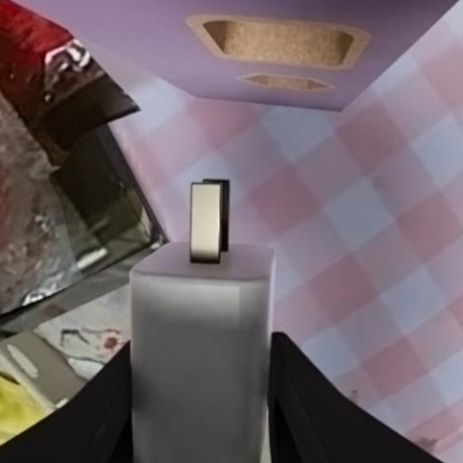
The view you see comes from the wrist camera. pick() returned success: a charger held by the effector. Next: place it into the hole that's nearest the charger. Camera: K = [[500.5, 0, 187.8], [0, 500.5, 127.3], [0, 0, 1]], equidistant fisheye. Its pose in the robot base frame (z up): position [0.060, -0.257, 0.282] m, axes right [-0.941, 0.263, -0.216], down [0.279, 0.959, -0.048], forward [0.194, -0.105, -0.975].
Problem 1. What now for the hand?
Swing the charger's rear end 6 deg left, pivoting on its leading end. Move the charger 11.0 mm right and 2.3 mm towards the camera. Then push it straight in.

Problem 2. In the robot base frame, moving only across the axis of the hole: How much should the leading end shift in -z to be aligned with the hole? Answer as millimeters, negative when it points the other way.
-1.1

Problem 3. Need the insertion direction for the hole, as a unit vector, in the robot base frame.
[-0.38, -0.93, 0.00]

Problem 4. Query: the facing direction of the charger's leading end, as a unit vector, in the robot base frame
[-0.28, -0.96, 0.00]

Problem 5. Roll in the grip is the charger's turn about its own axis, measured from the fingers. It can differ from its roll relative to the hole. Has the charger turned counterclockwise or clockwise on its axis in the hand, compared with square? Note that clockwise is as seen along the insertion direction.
Counterclockwise

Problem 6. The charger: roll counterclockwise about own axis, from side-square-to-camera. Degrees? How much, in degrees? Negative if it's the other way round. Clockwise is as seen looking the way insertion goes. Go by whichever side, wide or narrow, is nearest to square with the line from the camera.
9

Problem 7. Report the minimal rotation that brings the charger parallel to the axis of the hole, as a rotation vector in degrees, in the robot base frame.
[0, 0, -6]

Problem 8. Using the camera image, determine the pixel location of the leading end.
x=211, y=180

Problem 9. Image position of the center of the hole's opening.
x=280, y=46

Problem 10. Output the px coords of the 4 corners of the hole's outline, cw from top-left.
x=196, y=18, x=357, y=31, x=339, y=67, x=226, y=57

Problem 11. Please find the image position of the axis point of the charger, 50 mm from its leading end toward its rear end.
x=206, y=401

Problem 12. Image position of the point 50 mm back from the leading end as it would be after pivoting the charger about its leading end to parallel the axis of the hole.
x=184, y=398

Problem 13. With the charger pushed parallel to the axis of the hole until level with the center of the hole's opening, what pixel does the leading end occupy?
x=226, y=43
